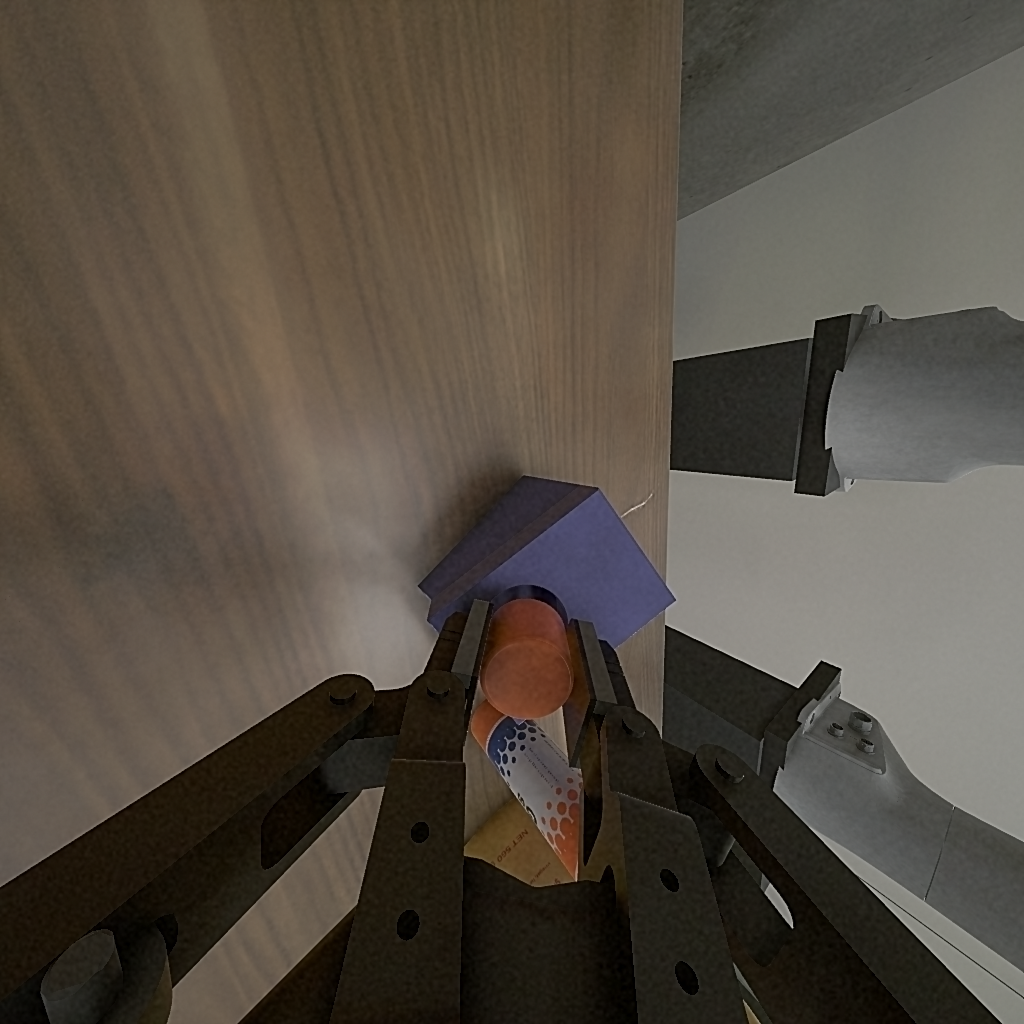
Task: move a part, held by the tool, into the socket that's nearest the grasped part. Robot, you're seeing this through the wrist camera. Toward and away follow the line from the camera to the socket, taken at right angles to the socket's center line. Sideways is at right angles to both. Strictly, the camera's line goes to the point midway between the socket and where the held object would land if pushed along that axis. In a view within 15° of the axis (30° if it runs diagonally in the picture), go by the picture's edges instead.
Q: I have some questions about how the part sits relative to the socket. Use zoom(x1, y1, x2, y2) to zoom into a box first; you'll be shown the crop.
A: zoom(450, 550, 610, 710)
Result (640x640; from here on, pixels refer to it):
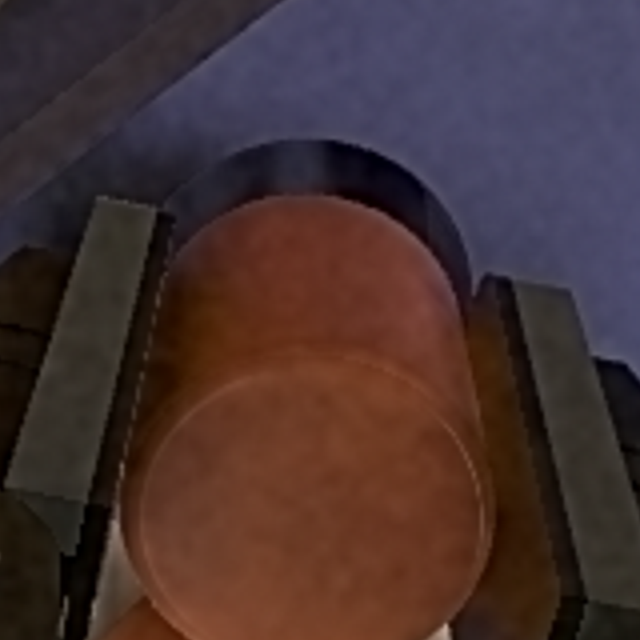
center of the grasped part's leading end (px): (304, 338)
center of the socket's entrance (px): (298, 312)
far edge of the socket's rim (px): (357, 466)
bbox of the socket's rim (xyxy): [118, 138, 471, 482]
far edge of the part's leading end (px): (356, 470)
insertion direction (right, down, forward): [-0.14, -0.13, 0.98]
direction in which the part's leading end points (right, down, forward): [0.04, -0.20, 0.98]
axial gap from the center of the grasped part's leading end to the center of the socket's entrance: 4.2 mm
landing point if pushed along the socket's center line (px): (296, 316)
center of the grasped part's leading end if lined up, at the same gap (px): (306, 334)
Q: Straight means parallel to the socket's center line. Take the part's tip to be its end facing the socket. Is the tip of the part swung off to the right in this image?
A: Yes.
